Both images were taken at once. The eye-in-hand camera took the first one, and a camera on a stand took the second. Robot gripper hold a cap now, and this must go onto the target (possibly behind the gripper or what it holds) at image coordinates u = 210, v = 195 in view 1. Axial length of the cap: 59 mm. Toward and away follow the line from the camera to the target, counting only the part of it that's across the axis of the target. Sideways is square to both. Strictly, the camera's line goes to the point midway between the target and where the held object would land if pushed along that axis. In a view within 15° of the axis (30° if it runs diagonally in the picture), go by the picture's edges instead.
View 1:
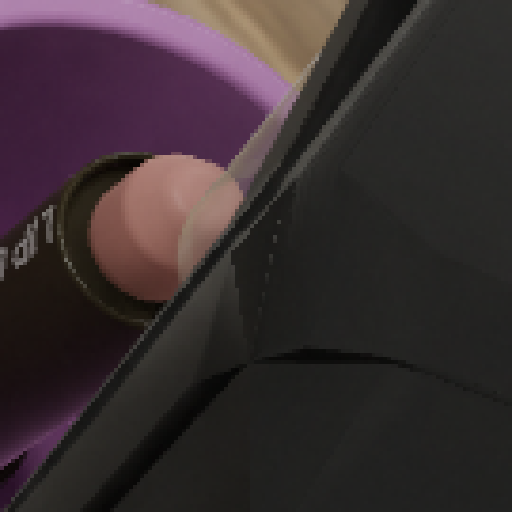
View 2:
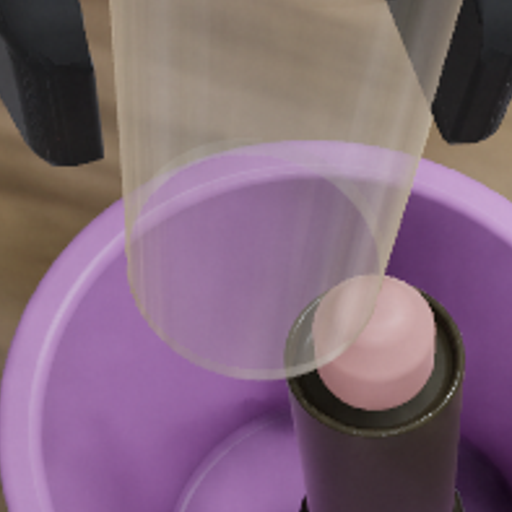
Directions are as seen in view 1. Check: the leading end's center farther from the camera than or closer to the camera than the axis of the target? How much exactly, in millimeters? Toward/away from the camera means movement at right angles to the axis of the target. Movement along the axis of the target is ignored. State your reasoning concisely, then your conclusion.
View 1: leading end at [302, 284], target at [210, 195]
View 2: leading end at [256, 266], target at [373, 307]
Let g be the gap along the axis, d the offset away from view 1's camera, and s the offset downward in view 1
s ≈ 9.5 mm
In view 1 it looks 1.4 mm out along the axis: 0.58 g + 0.81 d - 0.03 s = 1.4
In view 2 it looks 3.3 mm out along the axis: 0.43 g - 0.83 d + 0.34 s = 3.3
Solving: g = 1.8 mm, d = 0.8 mm
Final answer: Farther, 0.8 mm
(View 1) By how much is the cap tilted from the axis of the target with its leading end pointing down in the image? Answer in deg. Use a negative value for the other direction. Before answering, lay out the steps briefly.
Leading end at [302, 284]
10 mm back along its center line: [362, 219]
If it were straight, that would be at [370, 239]
The difference has a component of 21.0 px up in the image
At about 13.74 px/mm, that's 21.0 / 13.74 = 1.5 mm
Its tail end leans asin(1.5 / 10) = 9° that way, so its leading end points down in the image
Final answer: 9
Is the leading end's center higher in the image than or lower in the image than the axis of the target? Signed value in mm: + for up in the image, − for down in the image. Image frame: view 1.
-9.5
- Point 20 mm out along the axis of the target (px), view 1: [344, 94]
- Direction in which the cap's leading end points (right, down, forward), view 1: [-0.51, 0.54, 0.67]
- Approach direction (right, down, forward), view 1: [-0.58, 0.40, 0.71]
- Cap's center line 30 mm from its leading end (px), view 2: [272, 96]
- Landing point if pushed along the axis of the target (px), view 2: [258, 276]
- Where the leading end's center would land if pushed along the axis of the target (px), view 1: [290, 292]
